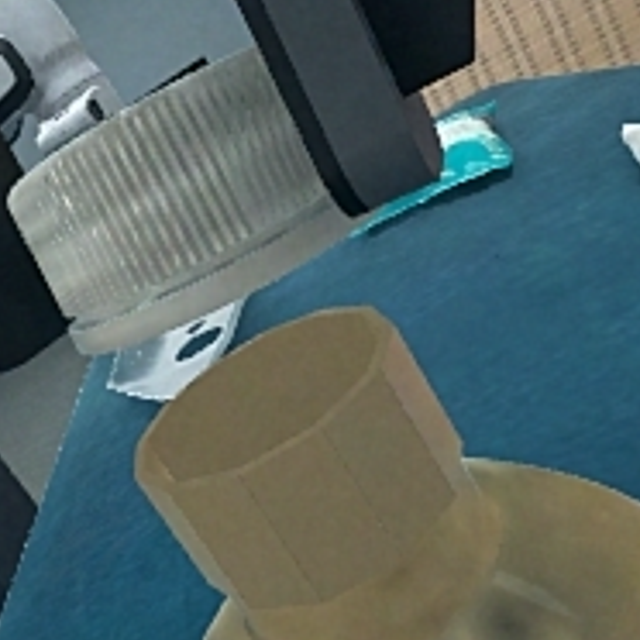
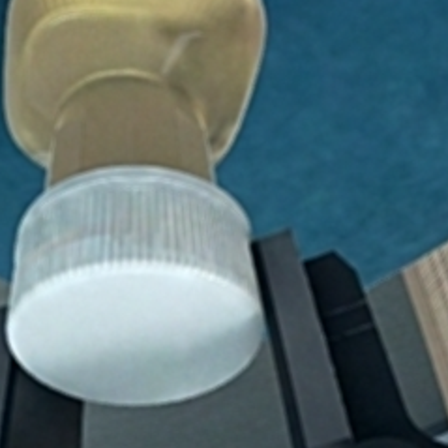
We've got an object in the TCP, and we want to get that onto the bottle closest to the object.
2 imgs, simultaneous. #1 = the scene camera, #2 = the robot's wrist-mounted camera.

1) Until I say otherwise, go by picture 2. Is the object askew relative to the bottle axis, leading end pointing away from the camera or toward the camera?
Away
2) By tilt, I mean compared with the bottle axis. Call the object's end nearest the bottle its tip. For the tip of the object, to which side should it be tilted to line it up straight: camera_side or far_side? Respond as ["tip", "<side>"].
["tip", "camera_side"]
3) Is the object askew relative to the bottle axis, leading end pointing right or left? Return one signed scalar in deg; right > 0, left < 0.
+0.2
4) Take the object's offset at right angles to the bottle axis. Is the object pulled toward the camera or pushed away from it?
pulled
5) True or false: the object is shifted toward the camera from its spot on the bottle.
True
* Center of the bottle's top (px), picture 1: (255, 389)
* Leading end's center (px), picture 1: (230, 271)
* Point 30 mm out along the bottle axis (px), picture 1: (103, 154)
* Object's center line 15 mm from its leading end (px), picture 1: (167, 149)
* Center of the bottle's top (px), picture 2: (131, 221)
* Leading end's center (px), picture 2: (134, 254)
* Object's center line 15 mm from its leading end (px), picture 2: (135, 329)
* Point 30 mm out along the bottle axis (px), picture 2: (134, 371)
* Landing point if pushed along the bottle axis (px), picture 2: (133, 199)
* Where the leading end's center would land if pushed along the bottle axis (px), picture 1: (284, 357)
